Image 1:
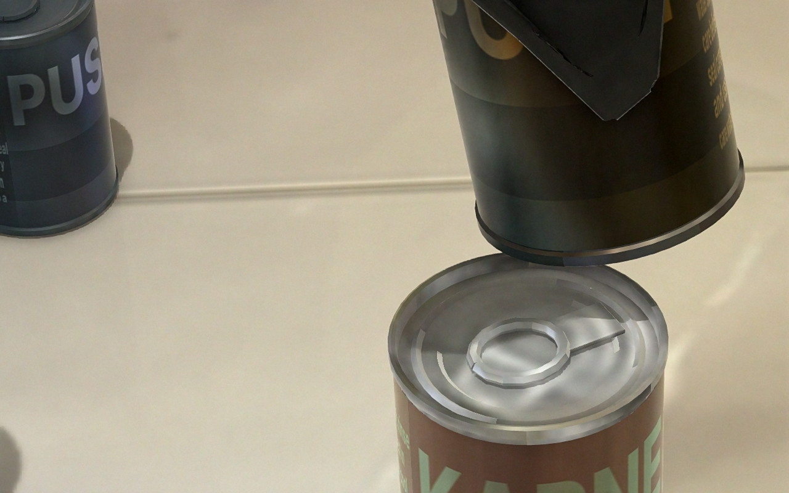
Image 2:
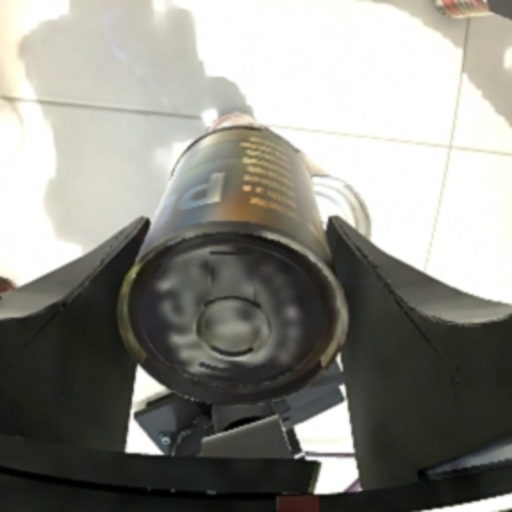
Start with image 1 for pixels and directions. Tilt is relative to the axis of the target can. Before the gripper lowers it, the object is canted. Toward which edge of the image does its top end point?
Left
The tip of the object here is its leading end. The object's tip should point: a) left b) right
a
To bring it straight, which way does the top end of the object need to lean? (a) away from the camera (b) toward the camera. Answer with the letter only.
b
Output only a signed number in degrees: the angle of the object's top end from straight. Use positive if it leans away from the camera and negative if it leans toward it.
7.8
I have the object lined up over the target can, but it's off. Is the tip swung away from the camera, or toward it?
Toward the camera.
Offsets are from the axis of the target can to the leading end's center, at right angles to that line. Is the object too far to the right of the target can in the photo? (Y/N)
Y
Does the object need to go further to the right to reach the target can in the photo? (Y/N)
N
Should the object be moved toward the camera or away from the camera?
toward the camera
